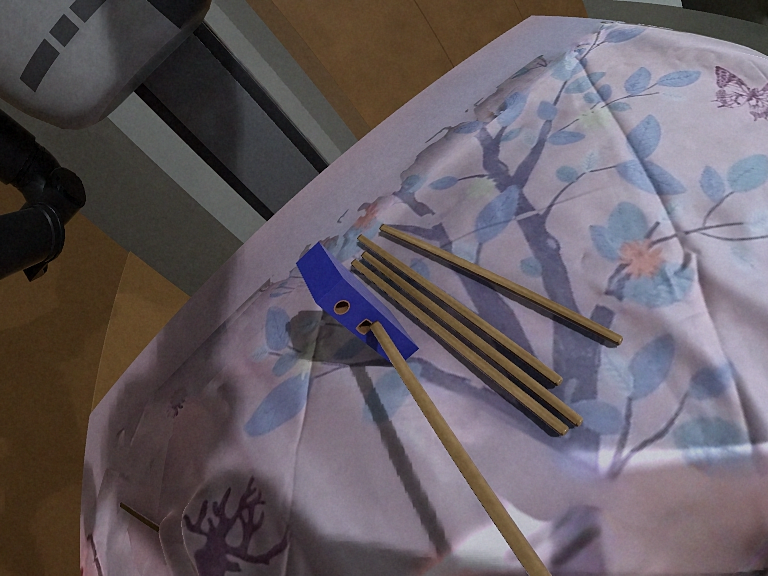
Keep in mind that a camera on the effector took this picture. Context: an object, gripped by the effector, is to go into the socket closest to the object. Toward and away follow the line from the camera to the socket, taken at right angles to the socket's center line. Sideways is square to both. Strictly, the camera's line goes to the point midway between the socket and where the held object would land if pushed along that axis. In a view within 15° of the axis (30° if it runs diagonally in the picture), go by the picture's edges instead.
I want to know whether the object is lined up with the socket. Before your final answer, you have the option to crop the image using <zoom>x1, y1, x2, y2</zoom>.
<zoom>330, 280, 430, 380</zoom>
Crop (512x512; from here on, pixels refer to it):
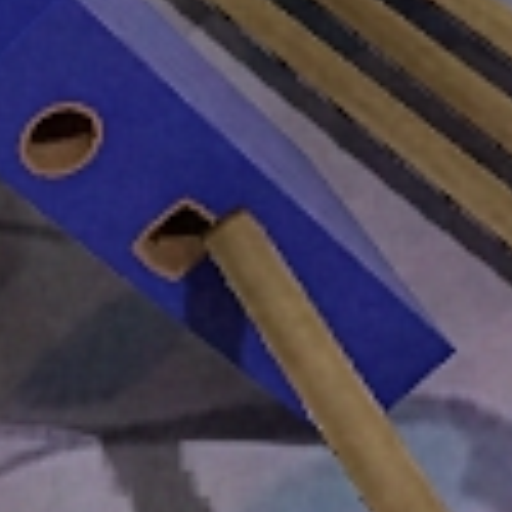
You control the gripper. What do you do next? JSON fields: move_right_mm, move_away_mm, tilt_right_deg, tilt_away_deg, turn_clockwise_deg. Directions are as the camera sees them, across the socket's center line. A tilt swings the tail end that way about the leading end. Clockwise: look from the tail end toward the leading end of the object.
{"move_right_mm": -4.9, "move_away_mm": -0.4, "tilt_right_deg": 1, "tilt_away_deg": 4, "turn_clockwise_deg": -8}
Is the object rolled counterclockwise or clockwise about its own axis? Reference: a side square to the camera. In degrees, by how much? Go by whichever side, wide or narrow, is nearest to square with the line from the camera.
Can't tell exactly from this view: probably between 15° clockwise and 15° counterclockwise. I'd look again from closer, or from another side.
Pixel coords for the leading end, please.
(230, 230)
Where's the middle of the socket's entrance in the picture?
(179, 240)
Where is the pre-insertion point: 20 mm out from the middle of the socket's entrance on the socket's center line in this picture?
(257, 359)
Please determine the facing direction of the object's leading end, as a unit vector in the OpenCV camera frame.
[-0.36, -0.47, 0.81]
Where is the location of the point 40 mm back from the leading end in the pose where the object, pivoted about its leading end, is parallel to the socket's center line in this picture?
(407, 487)
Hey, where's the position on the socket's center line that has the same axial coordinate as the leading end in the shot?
(189, 254)
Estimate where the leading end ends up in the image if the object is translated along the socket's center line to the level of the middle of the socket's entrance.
(220, 216)
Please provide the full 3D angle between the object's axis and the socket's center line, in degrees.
5°
